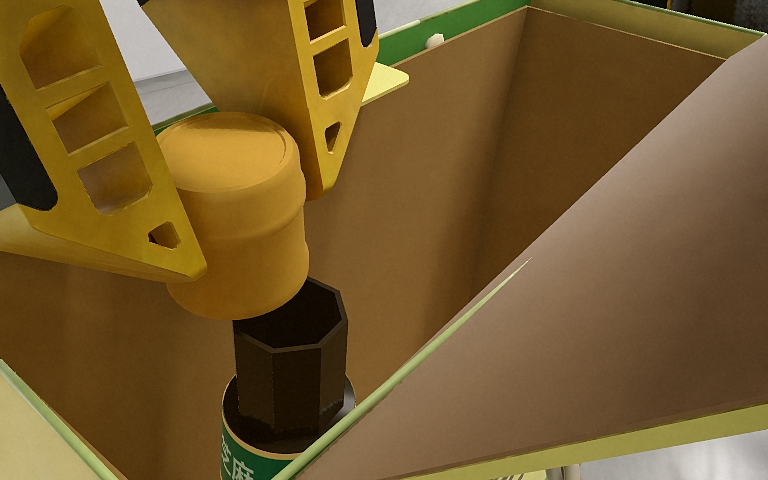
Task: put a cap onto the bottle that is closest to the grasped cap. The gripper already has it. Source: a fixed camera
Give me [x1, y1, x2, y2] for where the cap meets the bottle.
[70, 100, 410, 440]
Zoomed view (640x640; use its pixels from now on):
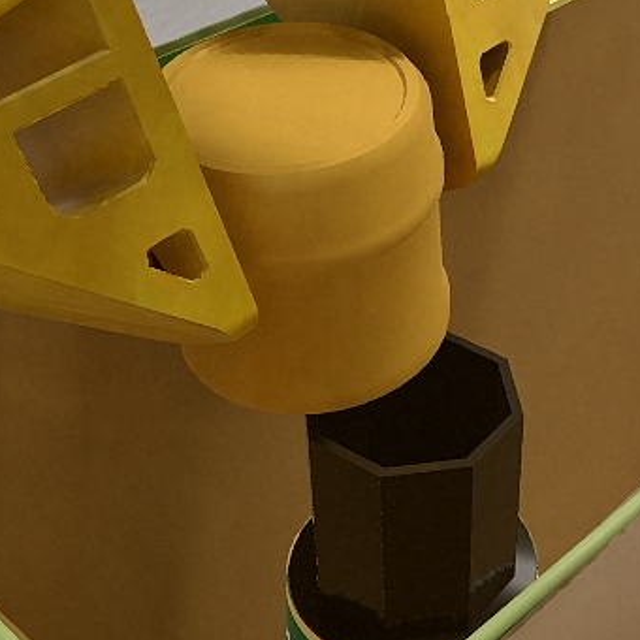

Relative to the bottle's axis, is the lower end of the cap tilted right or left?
right

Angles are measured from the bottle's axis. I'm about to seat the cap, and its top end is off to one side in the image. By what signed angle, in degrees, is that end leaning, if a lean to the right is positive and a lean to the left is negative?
-3°

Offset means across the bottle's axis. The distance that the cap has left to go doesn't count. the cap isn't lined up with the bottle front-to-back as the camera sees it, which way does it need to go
forward, toward the camera

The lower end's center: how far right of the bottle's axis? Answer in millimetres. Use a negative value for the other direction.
-11.6

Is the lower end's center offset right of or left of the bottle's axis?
left

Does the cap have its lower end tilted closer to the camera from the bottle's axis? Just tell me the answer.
no

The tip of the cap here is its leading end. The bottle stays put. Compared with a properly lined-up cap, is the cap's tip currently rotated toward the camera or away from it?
The tip is rotated 5° away from the camera.

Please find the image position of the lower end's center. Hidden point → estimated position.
[316, 315]

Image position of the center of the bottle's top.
[412, 397]

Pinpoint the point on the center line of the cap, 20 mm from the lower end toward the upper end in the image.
[298, 191]

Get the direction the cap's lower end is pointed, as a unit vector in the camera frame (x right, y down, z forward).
[-0.03, 0.75, 0.66]

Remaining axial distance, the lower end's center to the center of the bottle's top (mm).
6.1 mm

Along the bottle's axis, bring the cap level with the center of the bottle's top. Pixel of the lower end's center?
[318, 352]

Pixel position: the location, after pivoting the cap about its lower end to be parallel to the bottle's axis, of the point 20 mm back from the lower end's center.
[308, 182]
